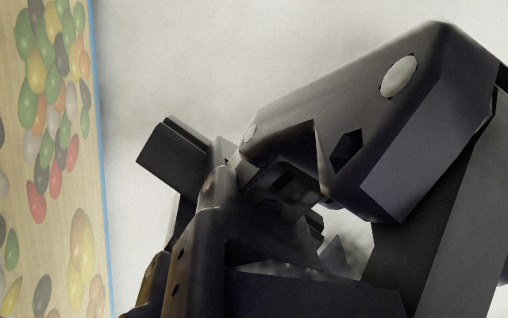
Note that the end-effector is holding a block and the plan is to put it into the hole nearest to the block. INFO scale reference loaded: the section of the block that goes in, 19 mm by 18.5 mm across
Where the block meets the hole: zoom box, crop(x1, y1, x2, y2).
crop(110, 28, 400, 318)
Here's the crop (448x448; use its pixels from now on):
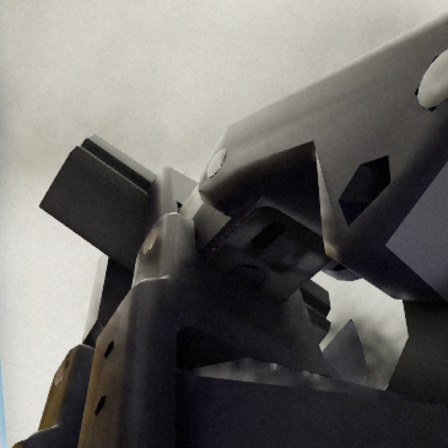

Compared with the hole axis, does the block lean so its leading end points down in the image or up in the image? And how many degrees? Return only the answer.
3° down

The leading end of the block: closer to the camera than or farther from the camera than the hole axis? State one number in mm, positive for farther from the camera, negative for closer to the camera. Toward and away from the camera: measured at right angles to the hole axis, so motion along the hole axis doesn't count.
10.7

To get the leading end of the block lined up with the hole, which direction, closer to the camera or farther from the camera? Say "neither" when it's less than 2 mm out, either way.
Closer

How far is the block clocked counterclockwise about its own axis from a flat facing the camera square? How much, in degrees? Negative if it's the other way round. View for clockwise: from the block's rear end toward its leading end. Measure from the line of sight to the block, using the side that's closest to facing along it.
-24

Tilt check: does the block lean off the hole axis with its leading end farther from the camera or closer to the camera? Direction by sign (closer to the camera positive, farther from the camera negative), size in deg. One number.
7

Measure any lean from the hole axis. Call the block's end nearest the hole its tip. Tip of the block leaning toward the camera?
Yes

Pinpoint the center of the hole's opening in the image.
[330, 378]

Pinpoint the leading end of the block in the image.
[309, 338]

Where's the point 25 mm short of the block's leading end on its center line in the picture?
[220, 278]

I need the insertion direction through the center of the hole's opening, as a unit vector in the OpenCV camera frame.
[0.83, 0.52, 0.20]

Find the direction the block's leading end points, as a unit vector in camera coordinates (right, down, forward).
[0.82, 0.56, 0.07]

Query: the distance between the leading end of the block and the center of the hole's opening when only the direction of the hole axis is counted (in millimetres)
3.9

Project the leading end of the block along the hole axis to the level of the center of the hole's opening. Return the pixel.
[322, 346]
